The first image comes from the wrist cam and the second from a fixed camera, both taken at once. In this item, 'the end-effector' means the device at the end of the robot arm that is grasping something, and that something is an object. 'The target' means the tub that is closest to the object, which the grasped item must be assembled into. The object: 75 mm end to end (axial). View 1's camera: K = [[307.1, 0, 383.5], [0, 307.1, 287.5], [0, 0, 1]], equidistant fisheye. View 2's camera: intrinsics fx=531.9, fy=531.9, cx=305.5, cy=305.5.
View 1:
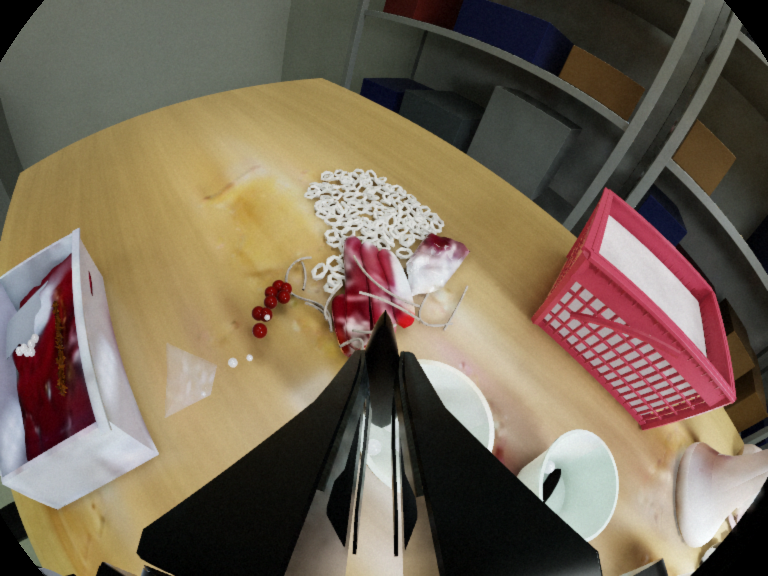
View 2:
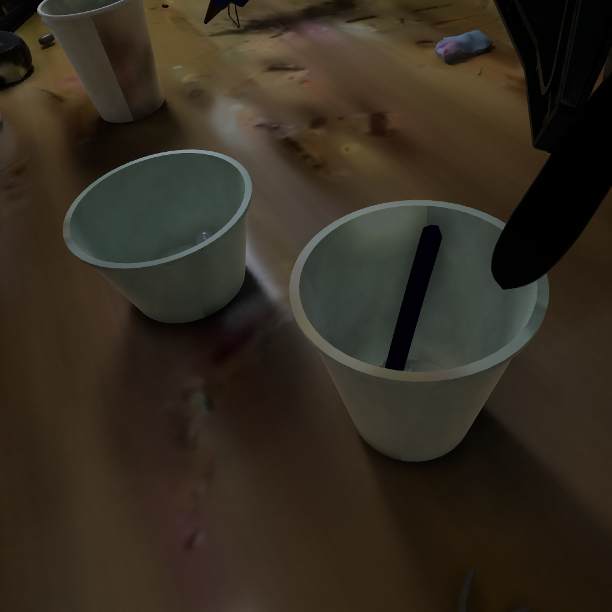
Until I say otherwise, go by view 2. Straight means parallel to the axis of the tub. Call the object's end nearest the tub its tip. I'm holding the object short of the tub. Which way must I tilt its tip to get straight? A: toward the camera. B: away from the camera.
A

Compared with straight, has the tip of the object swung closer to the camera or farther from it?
farther

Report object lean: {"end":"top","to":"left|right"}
{"end":"top","to":"right"}

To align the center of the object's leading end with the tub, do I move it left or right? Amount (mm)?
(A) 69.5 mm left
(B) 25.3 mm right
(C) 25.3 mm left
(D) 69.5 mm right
C

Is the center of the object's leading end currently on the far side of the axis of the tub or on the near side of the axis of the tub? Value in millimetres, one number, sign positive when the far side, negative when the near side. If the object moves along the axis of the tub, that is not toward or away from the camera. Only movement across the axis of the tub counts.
-1.6

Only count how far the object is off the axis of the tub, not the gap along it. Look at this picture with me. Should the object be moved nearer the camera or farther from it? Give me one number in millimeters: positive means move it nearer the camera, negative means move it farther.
-1.6 mm
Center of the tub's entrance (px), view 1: (430, 425)
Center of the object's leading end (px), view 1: (381, 422)
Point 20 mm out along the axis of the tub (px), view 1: (446, 415)
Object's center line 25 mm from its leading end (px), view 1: (381, 399)
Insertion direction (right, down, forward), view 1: [-0.23, 0.60, 0.76]
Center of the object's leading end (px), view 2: (505, 282)
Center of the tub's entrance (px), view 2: (413, 276)
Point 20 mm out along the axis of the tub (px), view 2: (414, 223)
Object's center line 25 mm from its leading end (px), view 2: (543, 223)
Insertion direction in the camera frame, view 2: [0.13, 0.67, 0.73]
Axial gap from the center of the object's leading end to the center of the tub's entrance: 2.8 mm
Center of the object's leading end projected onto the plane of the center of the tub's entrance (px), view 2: (504, 289)
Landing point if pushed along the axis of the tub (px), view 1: (380, 423)
